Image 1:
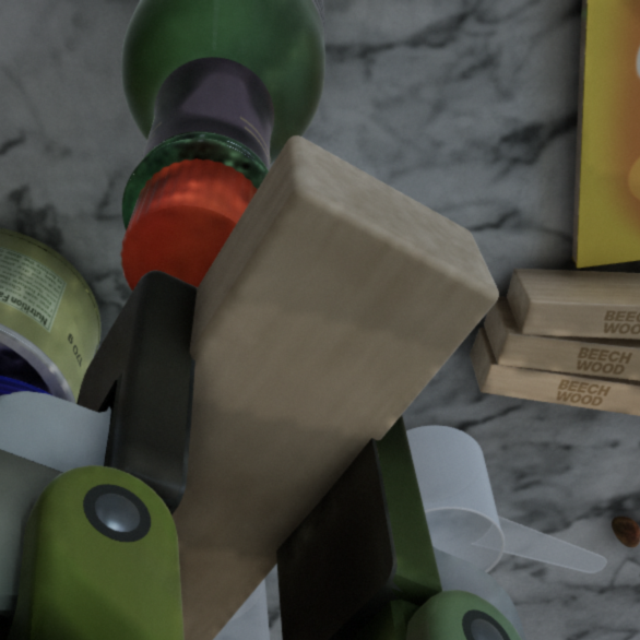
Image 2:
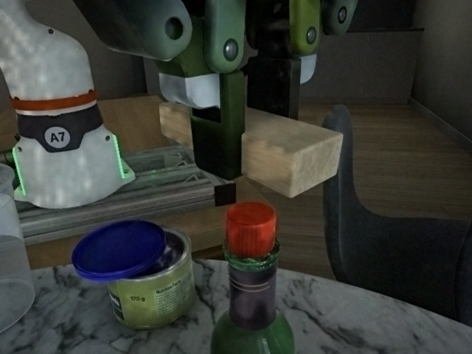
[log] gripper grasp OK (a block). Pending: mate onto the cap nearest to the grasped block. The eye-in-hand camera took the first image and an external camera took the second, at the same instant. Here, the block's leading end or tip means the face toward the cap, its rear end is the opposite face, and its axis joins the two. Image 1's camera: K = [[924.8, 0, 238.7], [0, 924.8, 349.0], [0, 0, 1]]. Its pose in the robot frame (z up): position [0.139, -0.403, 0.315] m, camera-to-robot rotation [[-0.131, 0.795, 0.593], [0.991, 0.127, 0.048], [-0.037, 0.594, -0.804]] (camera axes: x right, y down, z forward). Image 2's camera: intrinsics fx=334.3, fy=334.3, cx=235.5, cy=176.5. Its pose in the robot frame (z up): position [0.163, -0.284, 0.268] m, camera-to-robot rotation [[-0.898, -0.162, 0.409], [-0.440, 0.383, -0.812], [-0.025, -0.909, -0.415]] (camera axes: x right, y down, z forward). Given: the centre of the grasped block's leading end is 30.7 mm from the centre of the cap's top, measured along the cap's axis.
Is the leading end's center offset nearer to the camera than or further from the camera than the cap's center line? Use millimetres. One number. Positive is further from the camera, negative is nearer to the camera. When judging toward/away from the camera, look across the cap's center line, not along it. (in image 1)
+2.1
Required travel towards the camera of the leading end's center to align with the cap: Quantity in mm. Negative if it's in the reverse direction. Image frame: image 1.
+2.1
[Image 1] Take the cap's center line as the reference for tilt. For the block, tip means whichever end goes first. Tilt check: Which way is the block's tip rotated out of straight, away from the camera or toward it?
The tip is rotated 2° away from the camera.
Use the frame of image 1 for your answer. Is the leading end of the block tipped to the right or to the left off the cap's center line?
left
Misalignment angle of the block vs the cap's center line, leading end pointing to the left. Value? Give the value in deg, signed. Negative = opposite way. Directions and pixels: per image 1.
+2
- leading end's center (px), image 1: (228, 407)
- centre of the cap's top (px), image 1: (191, 267)
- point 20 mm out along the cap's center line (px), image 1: (180, 341)
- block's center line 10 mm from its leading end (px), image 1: (227, 457)
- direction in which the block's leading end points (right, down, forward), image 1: [0.00, -0.57, 0.82]
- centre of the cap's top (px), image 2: (250, 212)
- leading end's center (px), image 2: (238, 154)
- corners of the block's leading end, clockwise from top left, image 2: (161, 137), (205, 125), (337, 175), (291, 200)
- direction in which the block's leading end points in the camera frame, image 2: [0.01, 0.89, 0.46]
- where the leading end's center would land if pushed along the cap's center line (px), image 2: (239, 219)
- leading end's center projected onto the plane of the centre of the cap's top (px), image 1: (237, 284)
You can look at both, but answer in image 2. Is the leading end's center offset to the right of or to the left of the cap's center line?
left
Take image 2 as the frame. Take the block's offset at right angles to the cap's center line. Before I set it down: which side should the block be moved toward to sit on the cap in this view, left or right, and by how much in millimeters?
Right, 5.0 millimeters
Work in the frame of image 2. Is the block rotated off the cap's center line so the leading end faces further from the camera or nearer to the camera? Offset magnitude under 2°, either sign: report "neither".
further
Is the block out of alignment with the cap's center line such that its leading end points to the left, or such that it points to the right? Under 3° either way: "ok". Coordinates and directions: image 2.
ok
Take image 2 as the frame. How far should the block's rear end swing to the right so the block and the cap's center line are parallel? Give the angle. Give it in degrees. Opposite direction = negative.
-1
